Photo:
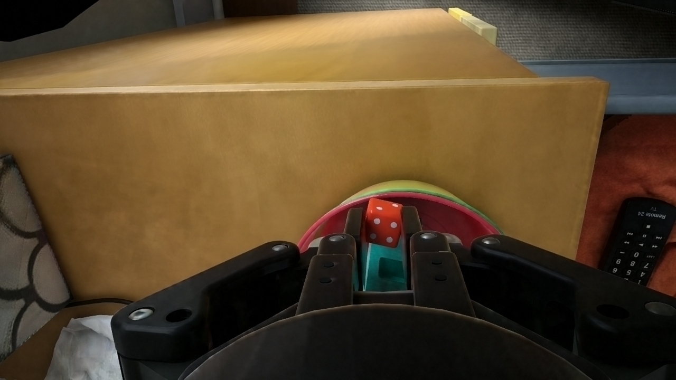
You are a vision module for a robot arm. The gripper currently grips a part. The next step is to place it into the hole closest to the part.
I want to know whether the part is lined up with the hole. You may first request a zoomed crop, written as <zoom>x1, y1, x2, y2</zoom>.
<zoom>270, 160, 440, 330</zoom>
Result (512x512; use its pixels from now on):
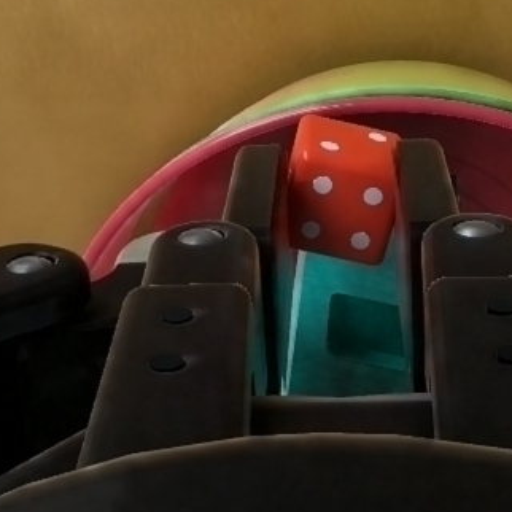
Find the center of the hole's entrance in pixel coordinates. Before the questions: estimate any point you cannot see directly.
(383, 333)
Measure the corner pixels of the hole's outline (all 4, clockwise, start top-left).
(330, 291), (438, 314), (441, 379), (325, 353)
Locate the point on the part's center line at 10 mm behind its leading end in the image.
(345, 174)
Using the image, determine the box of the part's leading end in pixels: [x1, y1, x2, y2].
[275, 200, 381, 272]
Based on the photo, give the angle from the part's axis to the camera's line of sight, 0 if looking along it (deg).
63
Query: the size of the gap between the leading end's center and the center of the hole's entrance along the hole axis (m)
0.016
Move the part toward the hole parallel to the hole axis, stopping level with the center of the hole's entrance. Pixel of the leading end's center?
(307, 324)
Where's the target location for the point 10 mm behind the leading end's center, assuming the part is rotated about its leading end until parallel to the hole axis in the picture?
(342, 175)
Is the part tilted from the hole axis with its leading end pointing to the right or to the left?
Left
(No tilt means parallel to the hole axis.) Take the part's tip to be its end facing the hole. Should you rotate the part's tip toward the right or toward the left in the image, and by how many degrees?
Toward the right, 2°
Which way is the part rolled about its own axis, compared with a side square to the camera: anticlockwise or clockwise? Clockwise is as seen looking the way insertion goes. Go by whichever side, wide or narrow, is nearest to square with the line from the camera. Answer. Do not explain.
Anticlockwise
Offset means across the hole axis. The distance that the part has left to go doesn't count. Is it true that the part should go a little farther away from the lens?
Yes
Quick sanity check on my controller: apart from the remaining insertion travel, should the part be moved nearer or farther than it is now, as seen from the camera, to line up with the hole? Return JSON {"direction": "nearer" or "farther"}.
{"direction": "farther"}
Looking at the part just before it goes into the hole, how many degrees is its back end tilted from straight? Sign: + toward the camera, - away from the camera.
-3°
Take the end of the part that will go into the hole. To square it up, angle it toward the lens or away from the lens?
Away from the lens
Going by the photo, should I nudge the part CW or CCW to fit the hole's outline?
Nudge it 3° CW.
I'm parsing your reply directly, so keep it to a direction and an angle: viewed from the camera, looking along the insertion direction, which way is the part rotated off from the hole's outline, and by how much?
counterclockwise 3°
